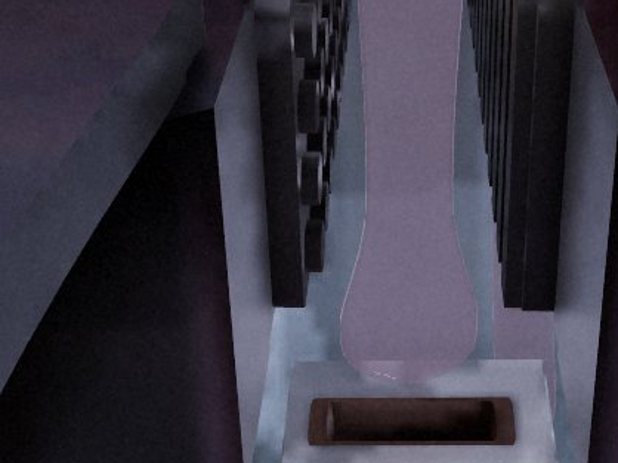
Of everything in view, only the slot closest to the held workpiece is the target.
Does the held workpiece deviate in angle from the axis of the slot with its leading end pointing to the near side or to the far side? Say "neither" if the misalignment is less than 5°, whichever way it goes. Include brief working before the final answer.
If it were straight, the held workpiece would be seen about 39° from end-on
It's seen about 27° from end-on
Its tail end leans 39 - 27 = 12° to the near side, so its leading end points to the far side
So: far side
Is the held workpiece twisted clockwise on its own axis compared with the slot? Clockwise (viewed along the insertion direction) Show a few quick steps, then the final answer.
Across its leading end, its midline runs from (380, 381) to (436, 378)
Matched to the slot, that would run from (380, 379) to (436, 380)
So it's rolled about 4° counterclockwise
So: no
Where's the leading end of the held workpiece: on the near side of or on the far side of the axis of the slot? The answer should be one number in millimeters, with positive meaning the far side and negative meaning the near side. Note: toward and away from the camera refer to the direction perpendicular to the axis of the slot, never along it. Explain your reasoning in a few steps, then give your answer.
Leading end at (408, 380), slot at (411, 420)
Gap along the axis ≈ 0.6 mm
Pushed straight in, it lands at (408, 382)
Its miss has a component of 38.8 px to the far side
Scale that way ≈ 5.18 px/mm
Offset = 38.8 / 5.18 = 7.5 mm
So: 7.5
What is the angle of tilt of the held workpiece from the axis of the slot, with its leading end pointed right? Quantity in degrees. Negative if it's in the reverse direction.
-1
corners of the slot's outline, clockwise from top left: (328, 402), (494, 401), (497, 440), (325, 441)
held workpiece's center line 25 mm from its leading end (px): (408, 300)
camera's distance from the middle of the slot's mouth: 18.9 cm
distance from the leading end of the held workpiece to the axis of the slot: 7.5 mm
